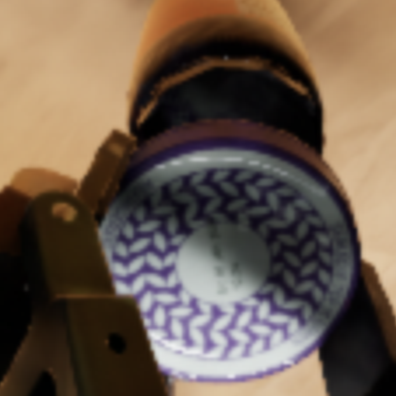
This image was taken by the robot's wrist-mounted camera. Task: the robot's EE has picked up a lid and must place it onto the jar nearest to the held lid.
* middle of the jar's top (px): (231, 154)
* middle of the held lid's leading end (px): (223, 242)
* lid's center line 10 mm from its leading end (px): (223, 268)
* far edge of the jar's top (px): (238, 234)
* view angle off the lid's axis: 34 deg
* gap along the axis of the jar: 36 mm
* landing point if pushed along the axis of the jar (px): (217, 165)
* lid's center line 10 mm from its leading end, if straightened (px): (226, 271)
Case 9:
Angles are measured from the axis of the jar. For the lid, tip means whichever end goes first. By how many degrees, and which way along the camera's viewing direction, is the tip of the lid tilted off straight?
5° away from the camera
